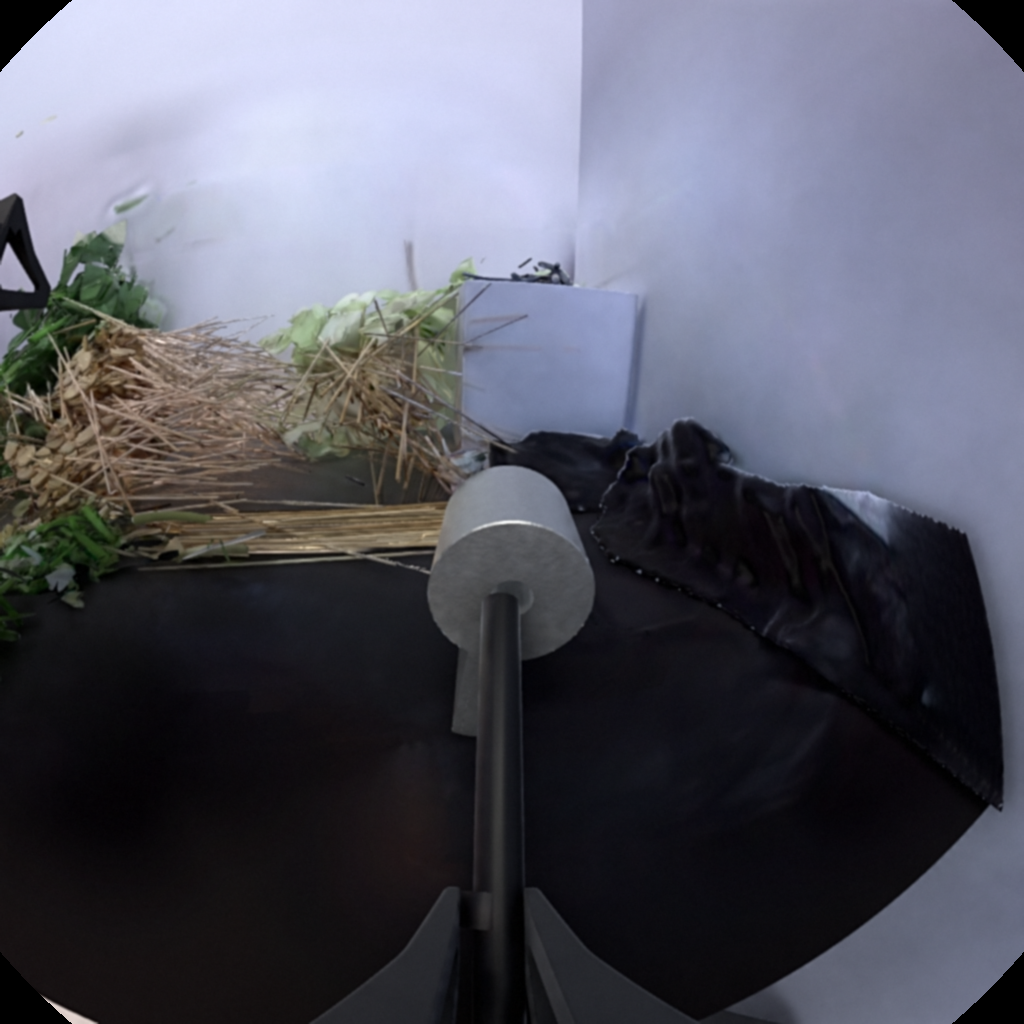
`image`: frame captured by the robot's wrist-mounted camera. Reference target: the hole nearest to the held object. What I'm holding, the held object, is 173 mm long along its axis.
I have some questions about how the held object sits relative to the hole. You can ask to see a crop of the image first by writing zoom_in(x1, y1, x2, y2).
zoom_in(380, 550, 560, 730)
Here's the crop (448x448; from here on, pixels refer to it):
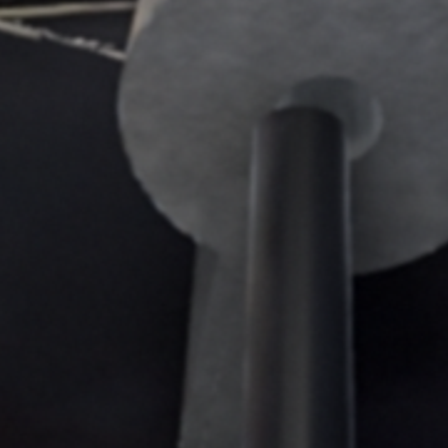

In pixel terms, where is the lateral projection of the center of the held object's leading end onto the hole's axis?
(328, 131)

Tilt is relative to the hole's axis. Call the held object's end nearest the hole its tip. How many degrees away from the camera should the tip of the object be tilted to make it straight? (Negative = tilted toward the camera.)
20°

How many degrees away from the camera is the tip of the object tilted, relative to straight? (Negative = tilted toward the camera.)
-20°

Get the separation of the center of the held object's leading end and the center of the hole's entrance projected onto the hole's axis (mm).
2.4 mm

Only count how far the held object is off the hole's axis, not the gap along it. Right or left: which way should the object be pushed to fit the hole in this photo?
It should be pushed to the right.

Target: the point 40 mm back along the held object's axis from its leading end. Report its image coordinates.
(296, 412)

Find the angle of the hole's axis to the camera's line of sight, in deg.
34 degrees

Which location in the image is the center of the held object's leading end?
(300, 132)

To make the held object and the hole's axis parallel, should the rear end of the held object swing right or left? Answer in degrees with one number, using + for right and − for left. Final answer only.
2

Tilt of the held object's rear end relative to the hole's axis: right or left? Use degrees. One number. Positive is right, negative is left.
-2

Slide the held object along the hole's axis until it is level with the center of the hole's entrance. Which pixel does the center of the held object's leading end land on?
(300, 122)

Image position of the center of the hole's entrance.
(328, 121)

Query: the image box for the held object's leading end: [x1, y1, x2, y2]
[254, 105, 346, 158]

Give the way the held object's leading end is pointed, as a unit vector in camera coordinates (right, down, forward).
[0.00, -0.68, 0.73]

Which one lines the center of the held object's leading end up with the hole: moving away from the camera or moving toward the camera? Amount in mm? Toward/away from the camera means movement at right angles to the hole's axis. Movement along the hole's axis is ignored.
0.0 mm
